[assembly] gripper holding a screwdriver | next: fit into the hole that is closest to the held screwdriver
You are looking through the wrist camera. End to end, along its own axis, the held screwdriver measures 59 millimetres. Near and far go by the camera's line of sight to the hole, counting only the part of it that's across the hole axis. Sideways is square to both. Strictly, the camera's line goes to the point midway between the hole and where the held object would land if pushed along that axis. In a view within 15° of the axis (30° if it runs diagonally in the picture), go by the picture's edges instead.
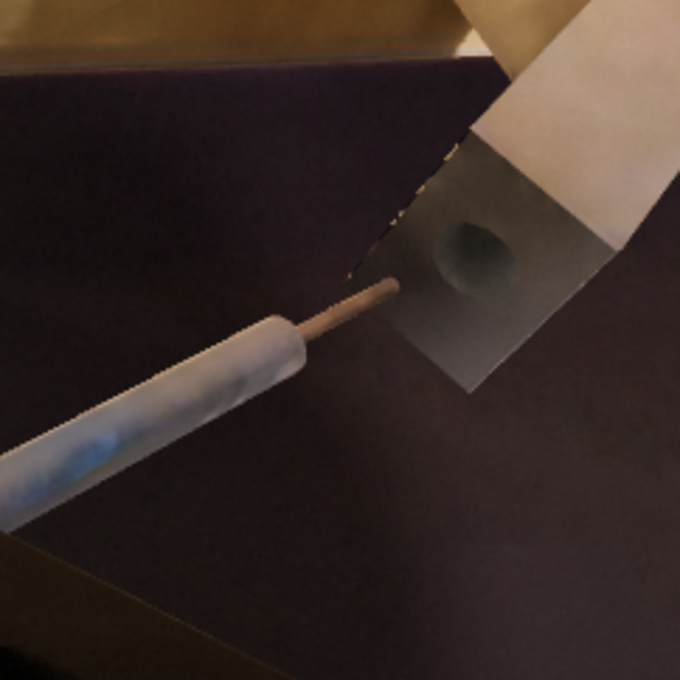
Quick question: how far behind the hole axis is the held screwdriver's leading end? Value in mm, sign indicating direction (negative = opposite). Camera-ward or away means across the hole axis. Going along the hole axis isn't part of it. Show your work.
Leading end at (393, 285), hole at (474, 261)
Gap along the axis ≈ 1.4 mm
Pushed straight in, it lands at (400, 277)
Its miss has a component of 59.6 px away from the viewer
Scale that way ≈ 7.77 px/mm
Offset = 59.6 / 7.77 = 7.7 mm
Answer: 7.7
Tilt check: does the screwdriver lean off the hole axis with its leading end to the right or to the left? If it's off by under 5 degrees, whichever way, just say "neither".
Right
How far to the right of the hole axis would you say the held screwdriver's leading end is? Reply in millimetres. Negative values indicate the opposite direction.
-4.1
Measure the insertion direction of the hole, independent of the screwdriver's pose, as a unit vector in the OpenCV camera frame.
[0.58, -0.50, 0.64]
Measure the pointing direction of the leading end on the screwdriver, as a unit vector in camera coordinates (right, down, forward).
[0.75, -0.32, 0.58]
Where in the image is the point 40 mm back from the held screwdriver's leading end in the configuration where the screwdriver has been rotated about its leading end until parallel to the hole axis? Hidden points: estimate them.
(140, 568)
